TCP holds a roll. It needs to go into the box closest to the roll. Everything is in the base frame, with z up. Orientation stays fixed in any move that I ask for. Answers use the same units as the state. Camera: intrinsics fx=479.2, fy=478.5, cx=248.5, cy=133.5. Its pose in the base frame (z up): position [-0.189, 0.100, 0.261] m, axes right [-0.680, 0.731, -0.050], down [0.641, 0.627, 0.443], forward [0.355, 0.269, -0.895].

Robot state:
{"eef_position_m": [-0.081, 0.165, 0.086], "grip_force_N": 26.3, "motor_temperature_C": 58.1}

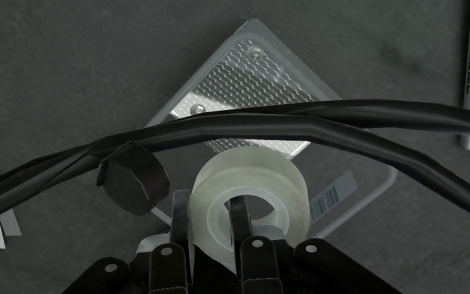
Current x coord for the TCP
-0.081 m
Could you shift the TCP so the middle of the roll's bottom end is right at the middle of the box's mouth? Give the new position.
[-0.089, 0.160, 0.081]
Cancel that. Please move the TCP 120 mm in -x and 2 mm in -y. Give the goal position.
[-0.201, 0.163, 0.086]
